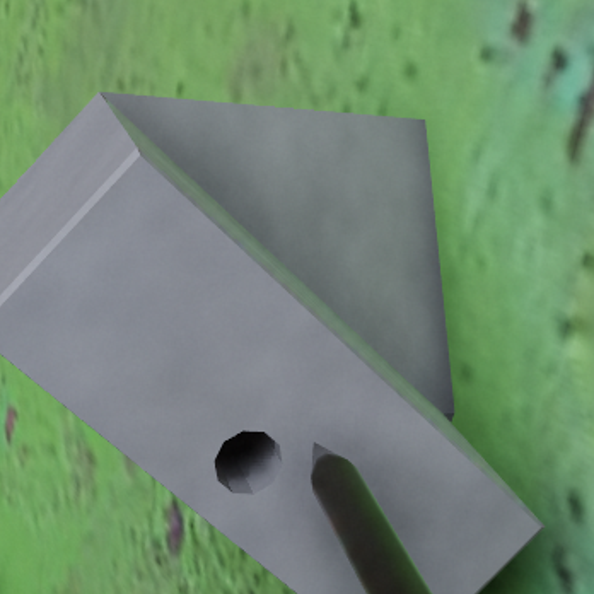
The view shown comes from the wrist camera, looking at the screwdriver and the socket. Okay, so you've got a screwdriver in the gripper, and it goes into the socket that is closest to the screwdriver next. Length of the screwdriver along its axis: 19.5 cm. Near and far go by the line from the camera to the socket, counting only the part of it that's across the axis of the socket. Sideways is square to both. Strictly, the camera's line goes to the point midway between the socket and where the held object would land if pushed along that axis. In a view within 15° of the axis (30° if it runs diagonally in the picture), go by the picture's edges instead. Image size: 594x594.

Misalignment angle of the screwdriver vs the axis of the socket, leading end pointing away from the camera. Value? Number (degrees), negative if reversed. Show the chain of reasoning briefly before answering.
If it were straight, the screwdriver would be seen about 26° from end-on
It's seen about 31° from end-on
Its tail end leans 31 - 26 = 5° further from the camera, so its leading end points nearer to the camera
=> -5
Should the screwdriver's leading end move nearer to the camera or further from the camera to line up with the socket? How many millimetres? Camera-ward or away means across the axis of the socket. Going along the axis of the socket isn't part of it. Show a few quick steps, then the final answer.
Leading end at (313, 442), socket at (248, 462)
Gap along the axis ≈ 4.7 mm
Pushed straight in, it lands at (304, 428)
Its miss has a component of 1.8 px nearer to the camera
Scale that way ≈ 7.07 px/mm
Offset = 1.8 / 7.07 = 0.3 mm
=> further, 0.3 mm
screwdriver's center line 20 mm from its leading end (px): (358, 522)
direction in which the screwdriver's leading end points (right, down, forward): [-0.24, -0.44, 0.87]
